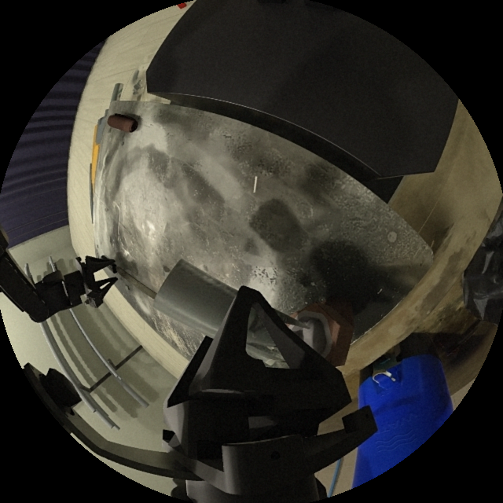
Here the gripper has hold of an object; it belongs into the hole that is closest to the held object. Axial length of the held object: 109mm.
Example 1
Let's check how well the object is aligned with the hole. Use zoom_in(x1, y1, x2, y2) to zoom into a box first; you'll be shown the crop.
zoom_in(120, 170, 400, 450)
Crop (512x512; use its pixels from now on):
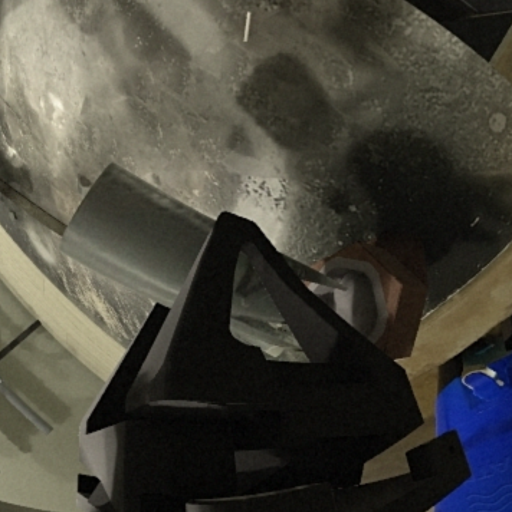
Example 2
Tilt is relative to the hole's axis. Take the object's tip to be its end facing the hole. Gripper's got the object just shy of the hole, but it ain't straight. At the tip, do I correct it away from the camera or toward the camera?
Away
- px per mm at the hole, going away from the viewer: 1.6
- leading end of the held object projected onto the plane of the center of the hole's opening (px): (338,318)
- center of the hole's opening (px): (340,309)
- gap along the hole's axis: 11.9 mm
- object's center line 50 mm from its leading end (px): (224,279)
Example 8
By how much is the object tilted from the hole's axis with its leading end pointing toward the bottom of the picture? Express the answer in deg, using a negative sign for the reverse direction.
+12
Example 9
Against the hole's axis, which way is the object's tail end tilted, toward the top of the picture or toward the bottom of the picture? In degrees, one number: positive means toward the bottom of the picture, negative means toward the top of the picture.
-12
